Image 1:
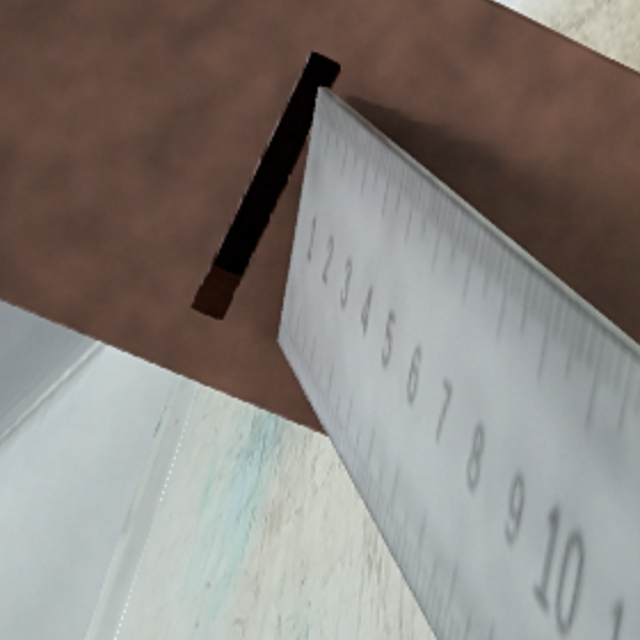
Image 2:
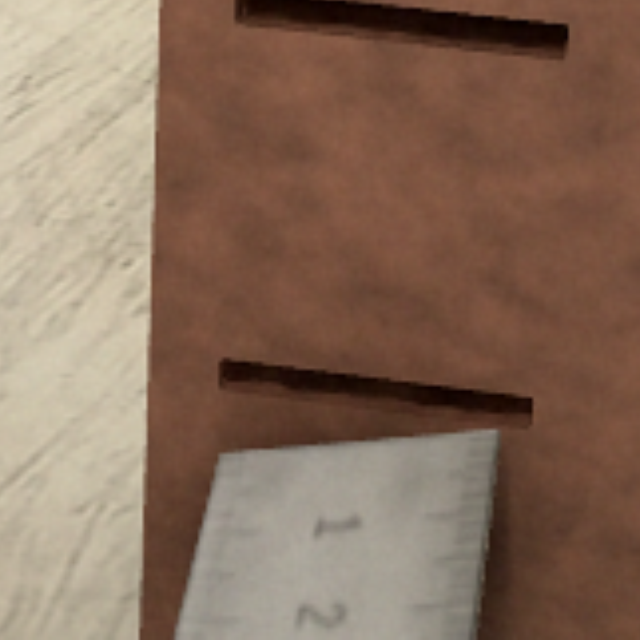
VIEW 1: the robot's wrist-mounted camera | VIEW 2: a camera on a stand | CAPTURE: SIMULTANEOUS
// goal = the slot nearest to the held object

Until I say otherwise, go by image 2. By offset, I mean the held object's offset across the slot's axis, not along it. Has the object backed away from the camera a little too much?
Yes

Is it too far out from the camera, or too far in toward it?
Too far out from the camera, 4 mm.

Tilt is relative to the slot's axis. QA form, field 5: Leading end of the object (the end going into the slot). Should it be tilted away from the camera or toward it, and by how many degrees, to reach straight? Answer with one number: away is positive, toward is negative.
10°

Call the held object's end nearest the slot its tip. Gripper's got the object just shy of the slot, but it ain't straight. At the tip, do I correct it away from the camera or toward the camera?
Away

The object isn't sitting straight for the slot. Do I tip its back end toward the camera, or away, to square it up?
Toward

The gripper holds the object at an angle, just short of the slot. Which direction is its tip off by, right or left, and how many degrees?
Left, 2 degrees

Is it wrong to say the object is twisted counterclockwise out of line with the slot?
No
